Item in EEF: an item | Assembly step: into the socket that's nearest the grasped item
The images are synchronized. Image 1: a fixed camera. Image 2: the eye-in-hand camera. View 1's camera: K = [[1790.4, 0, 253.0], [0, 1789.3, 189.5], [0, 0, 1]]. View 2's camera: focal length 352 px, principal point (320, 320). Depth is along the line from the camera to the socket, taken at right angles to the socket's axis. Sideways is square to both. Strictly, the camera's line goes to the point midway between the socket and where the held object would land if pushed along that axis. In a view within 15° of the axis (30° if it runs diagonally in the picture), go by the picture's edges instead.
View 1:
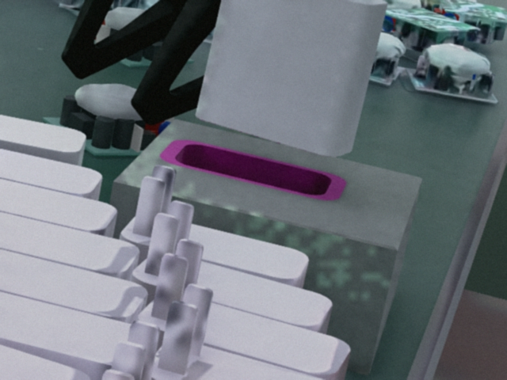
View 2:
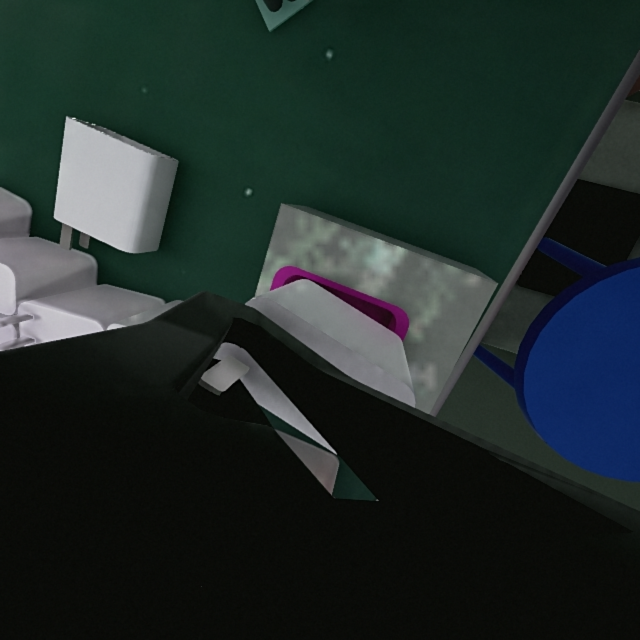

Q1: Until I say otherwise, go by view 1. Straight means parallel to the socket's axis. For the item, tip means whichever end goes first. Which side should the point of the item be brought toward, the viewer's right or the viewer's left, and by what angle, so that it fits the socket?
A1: The viewer's right, 2°
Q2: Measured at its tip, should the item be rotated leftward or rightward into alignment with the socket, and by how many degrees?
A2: Rightward, 2°
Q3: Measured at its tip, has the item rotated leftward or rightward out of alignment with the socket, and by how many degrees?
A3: Leftward, 2°
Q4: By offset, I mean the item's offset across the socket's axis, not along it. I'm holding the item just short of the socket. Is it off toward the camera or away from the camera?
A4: It's off toward the camera.
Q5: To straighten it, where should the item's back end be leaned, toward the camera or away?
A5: It should be leaned toward the camera.
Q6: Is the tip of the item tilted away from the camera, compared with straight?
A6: No
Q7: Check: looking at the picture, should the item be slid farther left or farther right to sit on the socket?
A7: Farther left
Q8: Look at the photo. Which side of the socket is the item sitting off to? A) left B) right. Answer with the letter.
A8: B
